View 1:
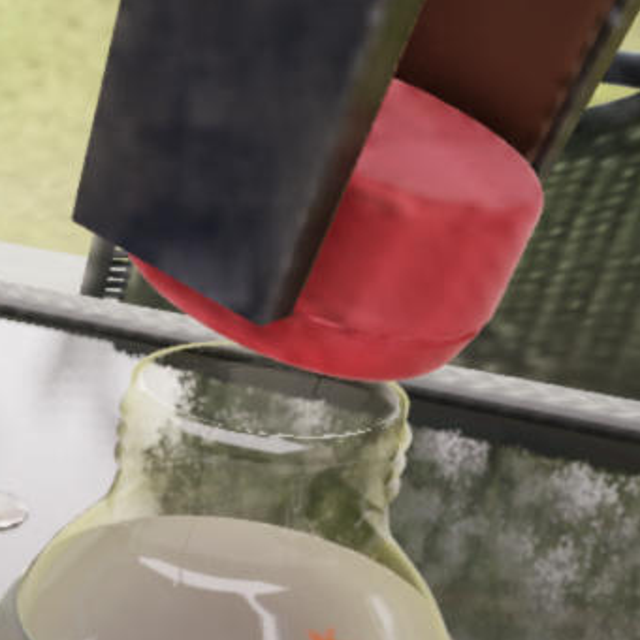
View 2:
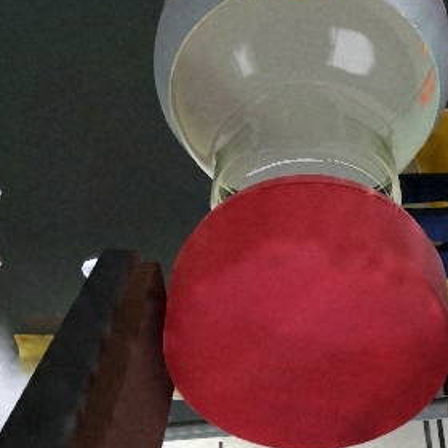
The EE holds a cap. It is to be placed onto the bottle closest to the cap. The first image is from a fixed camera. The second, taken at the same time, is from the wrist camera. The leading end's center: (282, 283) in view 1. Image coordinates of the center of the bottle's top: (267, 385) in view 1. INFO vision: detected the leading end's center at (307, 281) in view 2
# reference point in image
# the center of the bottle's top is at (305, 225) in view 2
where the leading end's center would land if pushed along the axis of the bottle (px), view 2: (306, 226)
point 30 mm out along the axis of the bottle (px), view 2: (309, 397)
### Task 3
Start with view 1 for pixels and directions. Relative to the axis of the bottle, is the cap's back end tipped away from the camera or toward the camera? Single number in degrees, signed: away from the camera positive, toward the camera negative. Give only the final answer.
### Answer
-8
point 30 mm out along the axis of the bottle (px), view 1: (319, 87)
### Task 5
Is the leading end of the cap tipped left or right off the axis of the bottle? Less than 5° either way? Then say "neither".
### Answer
left
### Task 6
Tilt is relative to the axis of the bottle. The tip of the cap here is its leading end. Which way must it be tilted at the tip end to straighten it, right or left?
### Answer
right
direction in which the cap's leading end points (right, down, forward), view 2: [0.01, -0.59, 0.81]
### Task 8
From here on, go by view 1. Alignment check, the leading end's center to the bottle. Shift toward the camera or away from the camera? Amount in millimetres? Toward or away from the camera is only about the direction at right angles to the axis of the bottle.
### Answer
0 mm
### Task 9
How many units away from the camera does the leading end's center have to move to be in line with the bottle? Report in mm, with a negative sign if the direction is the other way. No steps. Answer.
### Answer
0
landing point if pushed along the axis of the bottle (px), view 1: (265, 384)
